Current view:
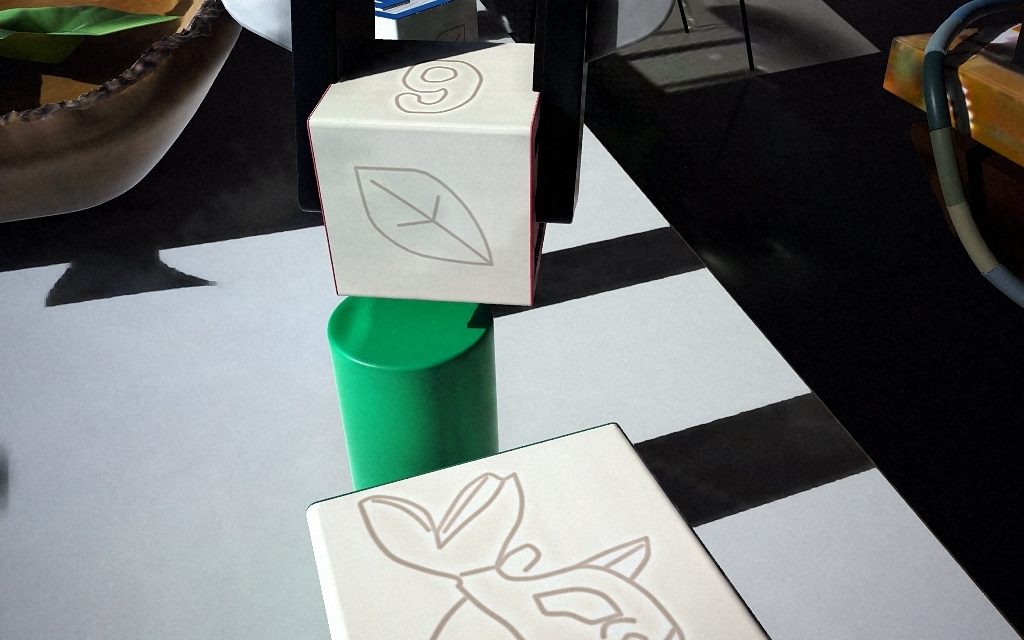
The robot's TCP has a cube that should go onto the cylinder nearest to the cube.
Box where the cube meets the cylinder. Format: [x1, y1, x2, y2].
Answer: [300, 30, 800, 530]
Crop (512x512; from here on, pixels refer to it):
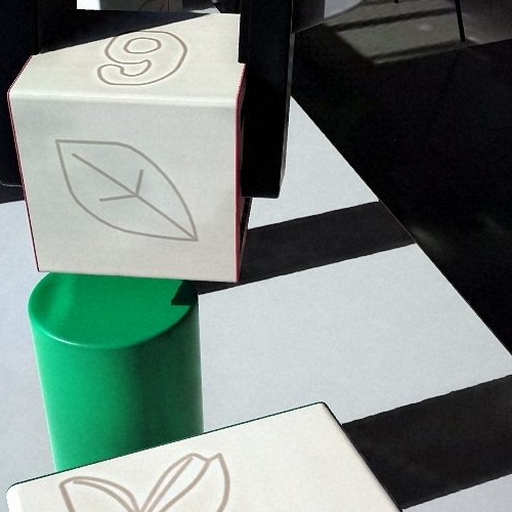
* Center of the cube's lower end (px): (154, 224)
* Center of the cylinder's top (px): (113, 293)
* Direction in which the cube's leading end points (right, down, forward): [0.01, 0.78, 0.63]
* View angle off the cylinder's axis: 57 deg
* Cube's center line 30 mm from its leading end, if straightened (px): (142, 42)
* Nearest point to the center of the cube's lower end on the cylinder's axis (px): (107, 229)
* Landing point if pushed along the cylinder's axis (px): (158, 289)
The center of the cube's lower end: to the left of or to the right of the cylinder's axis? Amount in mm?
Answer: Right, 8 mm
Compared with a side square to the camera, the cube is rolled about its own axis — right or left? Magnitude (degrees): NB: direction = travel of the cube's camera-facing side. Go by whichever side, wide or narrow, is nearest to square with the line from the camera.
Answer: Left, 12 deg
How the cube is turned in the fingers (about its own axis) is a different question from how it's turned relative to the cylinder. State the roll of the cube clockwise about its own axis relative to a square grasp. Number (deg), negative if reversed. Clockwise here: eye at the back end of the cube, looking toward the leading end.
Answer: 0
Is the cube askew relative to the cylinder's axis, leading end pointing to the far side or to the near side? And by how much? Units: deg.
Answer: Far side, 5 deg
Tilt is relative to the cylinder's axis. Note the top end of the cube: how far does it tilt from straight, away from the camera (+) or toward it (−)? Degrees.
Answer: -5°
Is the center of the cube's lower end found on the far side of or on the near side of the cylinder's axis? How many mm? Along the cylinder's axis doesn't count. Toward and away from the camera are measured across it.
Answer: 0 mm
